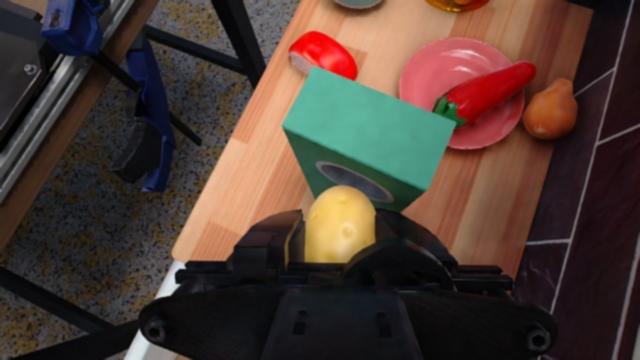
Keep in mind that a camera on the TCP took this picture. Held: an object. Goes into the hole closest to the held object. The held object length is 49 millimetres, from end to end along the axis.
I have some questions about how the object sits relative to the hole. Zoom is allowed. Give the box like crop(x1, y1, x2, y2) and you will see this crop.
crop(260, 160, 430, 330)
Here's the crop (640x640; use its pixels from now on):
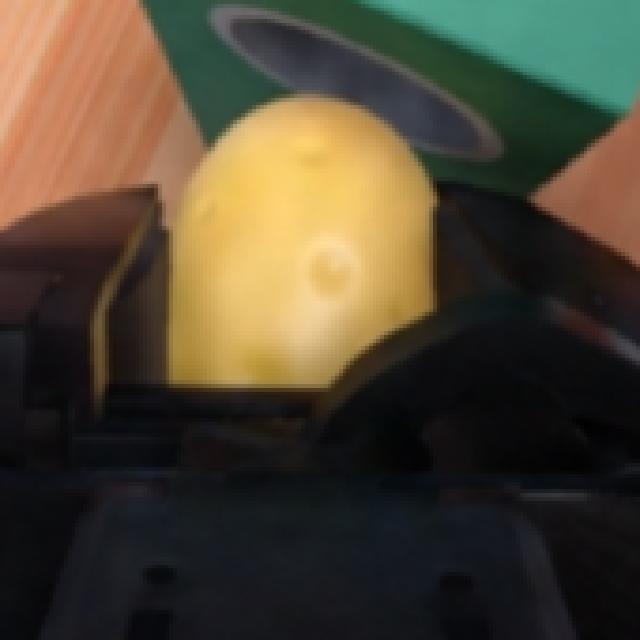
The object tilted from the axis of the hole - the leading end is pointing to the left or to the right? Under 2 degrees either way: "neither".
left
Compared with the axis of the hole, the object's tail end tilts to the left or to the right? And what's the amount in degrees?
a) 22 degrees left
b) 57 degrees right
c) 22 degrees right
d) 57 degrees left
c
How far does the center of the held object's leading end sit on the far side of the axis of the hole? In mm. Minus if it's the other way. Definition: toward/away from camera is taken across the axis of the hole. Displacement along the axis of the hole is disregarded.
+0.9
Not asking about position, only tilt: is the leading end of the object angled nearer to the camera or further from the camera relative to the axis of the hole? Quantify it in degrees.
further, 2 degrees
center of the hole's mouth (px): [353, 86]
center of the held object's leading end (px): [317, 98]
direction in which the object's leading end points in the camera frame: [0.08, -0.97, 0.24]
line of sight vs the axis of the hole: 77 degrees
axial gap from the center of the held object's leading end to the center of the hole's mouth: 3.0 mm
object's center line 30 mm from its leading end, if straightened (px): [202, 334]
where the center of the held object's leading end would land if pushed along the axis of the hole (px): [328, 76]
